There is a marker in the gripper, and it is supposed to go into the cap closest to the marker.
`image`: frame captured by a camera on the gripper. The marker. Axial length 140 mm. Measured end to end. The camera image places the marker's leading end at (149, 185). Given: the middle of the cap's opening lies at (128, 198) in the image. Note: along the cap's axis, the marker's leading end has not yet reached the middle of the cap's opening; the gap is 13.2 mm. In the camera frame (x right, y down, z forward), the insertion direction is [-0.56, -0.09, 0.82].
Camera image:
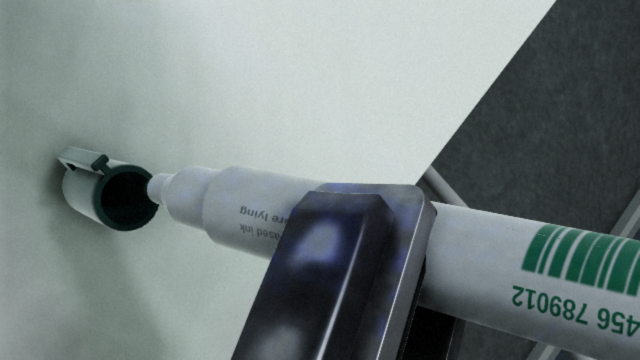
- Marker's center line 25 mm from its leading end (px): (218, 202)
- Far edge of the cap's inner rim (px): (153, 206)
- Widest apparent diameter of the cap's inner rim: 56 px
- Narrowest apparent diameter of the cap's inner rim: 52 px
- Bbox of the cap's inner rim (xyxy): [100, 171, 154, 225]
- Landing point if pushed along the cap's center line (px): (131, 180)
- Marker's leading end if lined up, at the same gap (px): (145, 204)

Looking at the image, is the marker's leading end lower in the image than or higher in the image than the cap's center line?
Higher

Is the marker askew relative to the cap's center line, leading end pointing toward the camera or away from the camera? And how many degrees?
16° toward

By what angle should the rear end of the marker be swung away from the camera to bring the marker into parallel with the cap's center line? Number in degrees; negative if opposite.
-16
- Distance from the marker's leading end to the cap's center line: 5 mm
